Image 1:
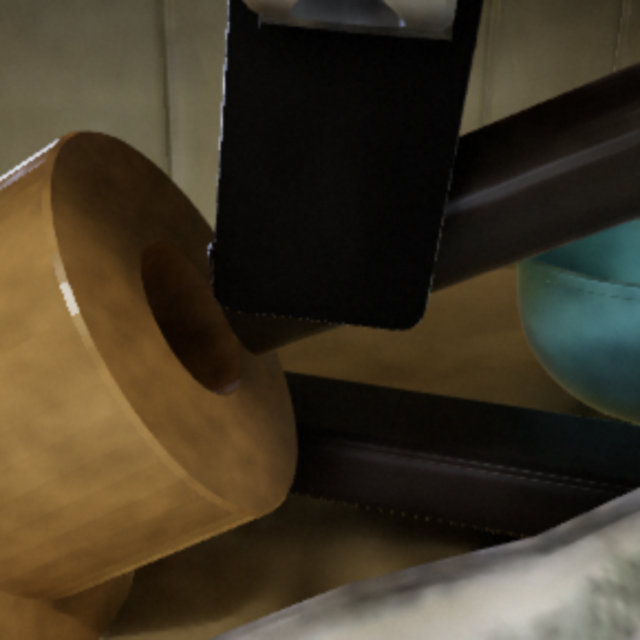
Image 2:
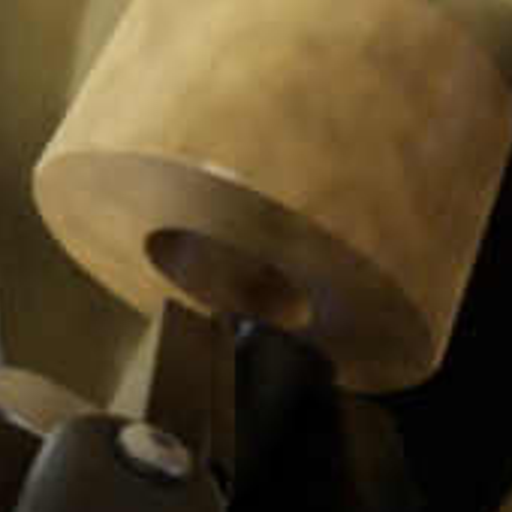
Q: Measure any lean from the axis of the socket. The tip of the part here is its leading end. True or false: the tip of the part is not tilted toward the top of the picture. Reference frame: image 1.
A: False
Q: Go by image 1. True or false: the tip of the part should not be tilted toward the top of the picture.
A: True
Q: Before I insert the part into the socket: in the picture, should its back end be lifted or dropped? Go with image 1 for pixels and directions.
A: Lifted
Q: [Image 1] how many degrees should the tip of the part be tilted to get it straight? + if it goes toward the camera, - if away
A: -3°
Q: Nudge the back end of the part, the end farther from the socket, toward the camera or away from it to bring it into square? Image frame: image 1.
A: Toward the camera
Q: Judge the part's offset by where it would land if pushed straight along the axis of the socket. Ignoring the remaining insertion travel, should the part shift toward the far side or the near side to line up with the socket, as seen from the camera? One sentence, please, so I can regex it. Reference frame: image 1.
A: It should shift toward the near side.
